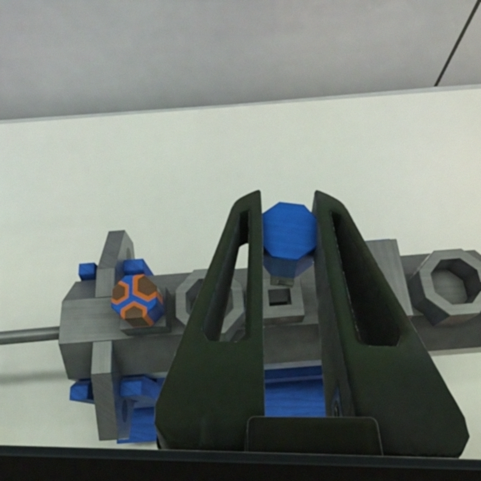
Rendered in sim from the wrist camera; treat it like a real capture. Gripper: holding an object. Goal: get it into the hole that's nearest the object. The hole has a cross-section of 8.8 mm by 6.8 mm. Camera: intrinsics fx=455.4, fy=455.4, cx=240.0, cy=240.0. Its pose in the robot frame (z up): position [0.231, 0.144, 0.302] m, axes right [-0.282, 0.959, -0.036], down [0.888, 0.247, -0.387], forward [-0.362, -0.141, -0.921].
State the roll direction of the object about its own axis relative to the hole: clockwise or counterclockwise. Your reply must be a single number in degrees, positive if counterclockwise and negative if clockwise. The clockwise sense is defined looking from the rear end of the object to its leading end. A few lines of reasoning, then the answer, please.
Across its leading end, its midline runs from [271, 277] to [294, 280]
Matched to the hole, that would run from [270, 279] to [294, 277]
So it's rolled about 13° clockwise
Answer: -13

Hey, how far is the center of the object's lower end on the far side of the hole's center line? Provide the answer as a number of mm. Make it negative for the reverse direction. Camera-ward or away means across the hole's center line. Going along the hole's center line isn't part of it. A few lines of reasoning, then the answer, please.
Leading end at [282, 278], hole at [279, 297]
Gap along the axis ≈ 20.8 mm
Pushed straight in, it lands at [279, 295]
Its miss has a component of 1.8 px away from the camera
Scale that way ≈ 2.5 px/mm
Offset = 1.8 / 2.5 = 0.7 mm
Answer: +0.7

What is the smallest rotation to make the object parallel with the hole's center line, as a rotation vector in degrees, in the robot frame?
[-1, -1, 0]

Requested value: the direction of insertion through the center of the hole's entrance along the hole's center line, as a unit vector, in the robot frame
[0.00, 0.00, -1.00]

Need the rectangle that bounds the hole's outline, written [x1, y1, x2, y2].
[267, 287, 292, 306]

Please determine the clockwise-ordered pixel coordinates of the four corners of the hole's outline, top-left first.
[267, 289], [290, 287], [292, 304], [269, 306]

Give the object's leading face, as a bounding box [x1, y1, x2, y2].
[269, 268, 295, 288]

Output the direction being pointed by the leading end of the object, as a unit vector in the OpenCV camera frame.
[0.05, 0.38, 0.93]

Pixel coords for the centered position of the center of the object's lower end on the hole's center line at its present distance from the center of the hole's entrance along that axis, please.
[282, 280]
